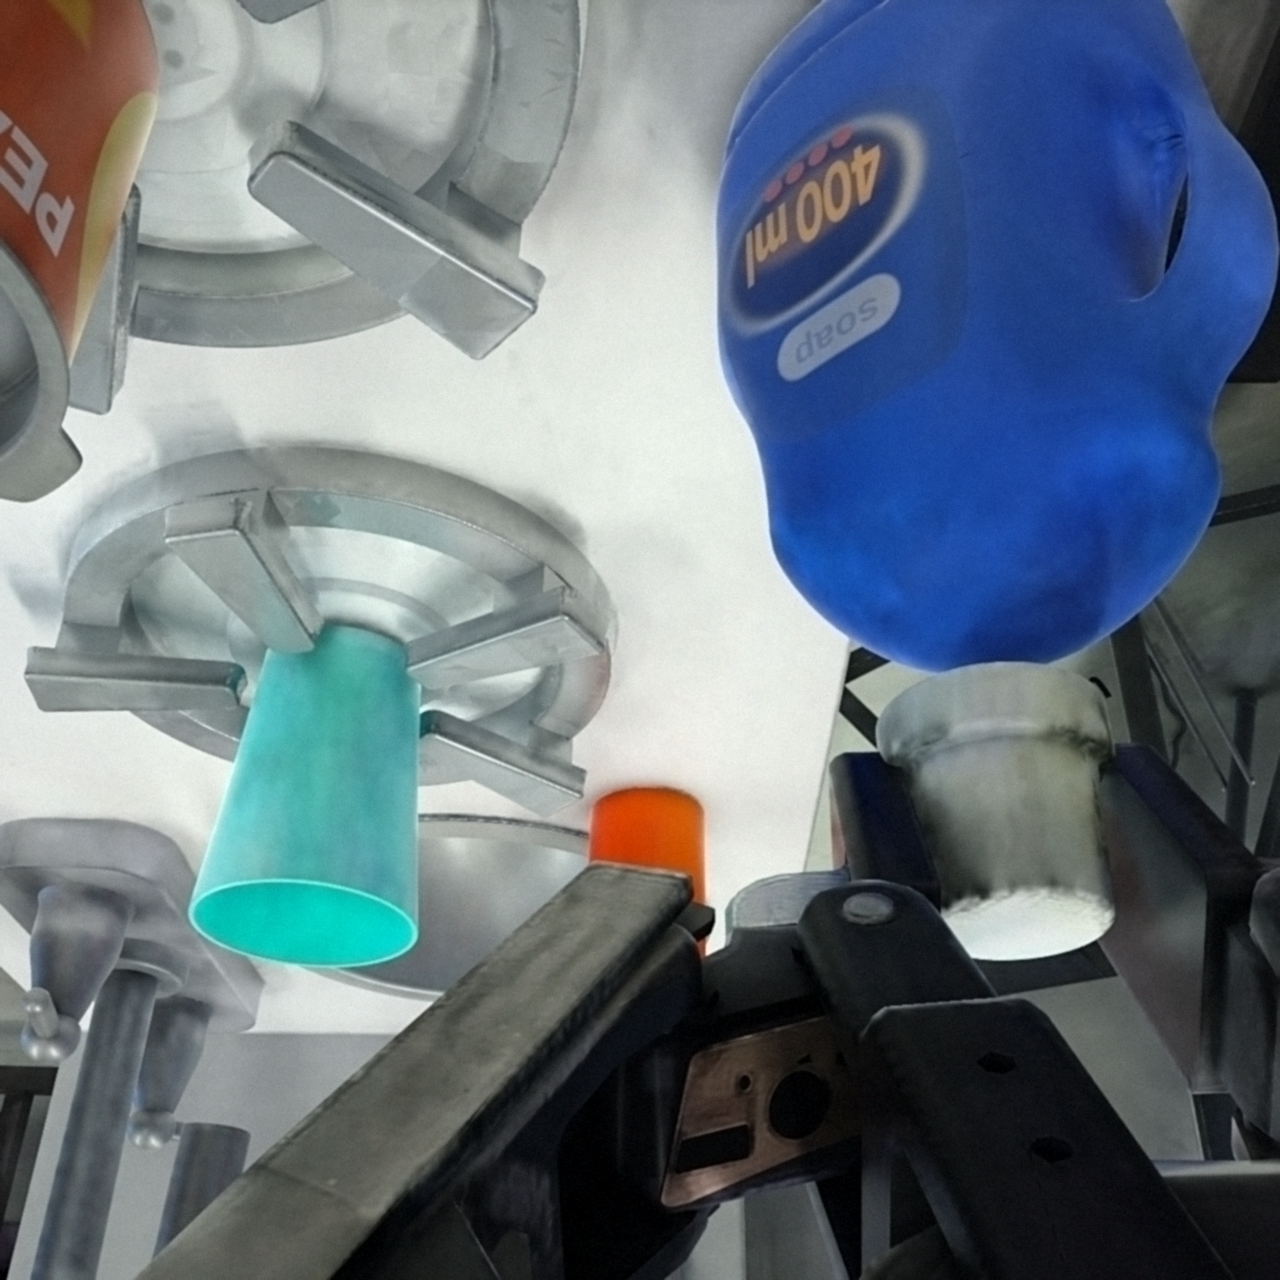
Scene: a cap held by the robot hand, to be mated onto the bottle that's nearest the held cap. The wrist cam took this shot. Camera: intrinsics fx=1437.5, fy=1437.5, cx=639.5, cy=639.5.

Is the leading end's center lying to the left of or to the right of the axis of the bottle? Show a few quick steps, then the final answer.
Leading end at [989, 719], bottle at [1024, 641]
Gap along the axis ≈ 9.8 mm
Pushed straight on, it lands at [979, 647]
Its miss has a component of 45.6 px to the left
Scale that way ≈ 8.86 px/mm
Offset = 45.6 / 8.86 = 5.1 mm
=> Left

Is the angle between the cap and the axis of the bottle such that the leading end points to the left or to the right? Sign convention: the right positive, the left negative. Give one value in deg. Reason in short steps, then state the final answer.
Leading end at [989, 719]
20 mm back along its center line: [1013, 884]
If it were straight, that would be at [1012, 883]
The difference has a component of 0.9 px to the right
At about 9.76 px/mm, that's 0.9 / 9.76 = 0.1 mm
Its tail end leans asin(0.1 / 20) = 0° that way
=> 0

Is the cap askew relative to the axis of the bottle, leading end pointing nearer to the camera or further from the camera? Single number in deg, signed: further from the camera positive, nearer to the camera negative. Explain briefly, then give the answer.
If it were straight, the cap would be seen about 60° from end-on
It's seen about 61° from end-on
Its tail end leans 61 - 60 = 1° further from the camera, so its leading end points nearer to the camera
=> -1

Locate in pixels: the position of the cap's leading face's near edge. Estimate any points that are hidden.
[978, 661]

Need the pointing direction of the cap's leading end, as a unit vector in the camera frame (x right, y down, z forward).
[0.01, -0.84, 0.55]

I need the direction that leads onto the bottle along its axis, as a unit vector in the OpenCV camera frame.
[0.01, -0.83, 0.56]
